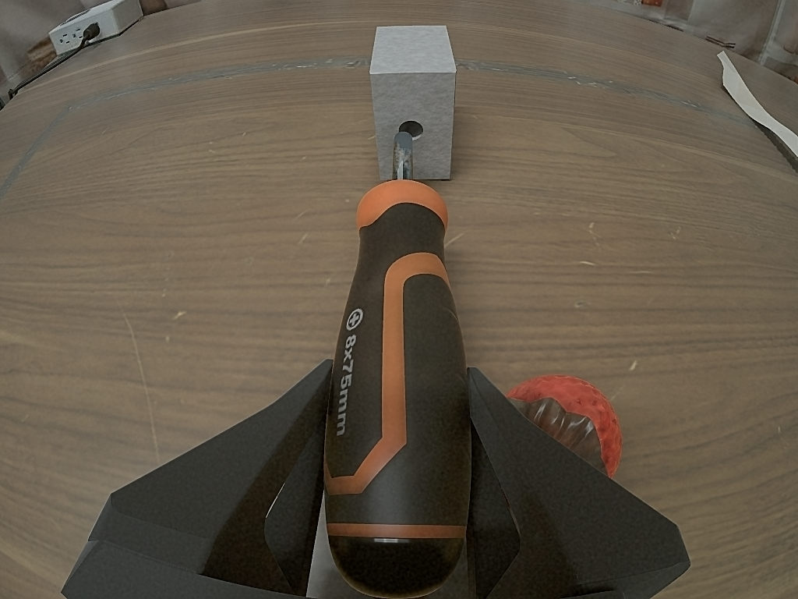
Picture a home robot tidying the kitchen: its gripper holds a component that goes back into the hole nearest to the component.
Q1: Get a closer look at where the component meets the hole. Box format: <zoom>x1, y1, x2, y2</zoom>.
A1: <zoom>350, 100, 450, 200</zoom>
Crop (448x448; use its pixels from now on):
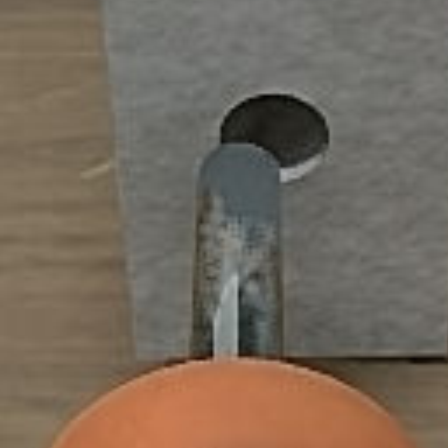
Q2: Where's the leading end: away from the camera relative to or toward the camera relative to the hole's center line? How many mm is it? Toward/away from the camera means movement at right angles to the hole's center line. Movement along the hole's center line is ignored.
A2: away, 0.2 mm
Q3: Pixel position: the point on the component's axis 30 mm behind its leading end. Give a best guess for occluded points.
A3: (237, 358)
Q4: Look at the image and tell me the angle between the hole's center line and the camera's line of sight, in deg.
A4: 35°
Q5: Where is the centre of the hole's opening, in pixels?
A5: (274, 138)
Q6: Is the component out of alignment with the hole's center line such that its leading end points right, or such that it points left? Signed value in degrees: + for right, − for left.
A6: 0
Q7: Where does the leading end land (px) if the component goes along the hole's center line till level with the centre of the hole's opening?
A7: (239, 139)
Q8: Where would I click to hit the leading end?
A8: (239, 175)
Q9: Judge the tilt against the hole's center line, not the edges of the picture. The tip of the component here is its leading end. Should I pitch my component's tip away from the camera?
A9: No.
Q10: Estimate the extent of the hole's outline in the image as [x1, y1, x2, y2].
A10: [218, 93, 329, 181]
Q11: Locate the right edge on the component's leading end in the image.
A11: (281, 175)
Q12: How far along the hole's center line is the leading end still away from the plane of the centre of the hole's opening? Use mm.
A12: 6.4 mm
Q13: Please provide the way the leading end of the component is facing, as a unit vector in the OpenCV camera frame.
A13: [0.01, -0.82, 0.57]
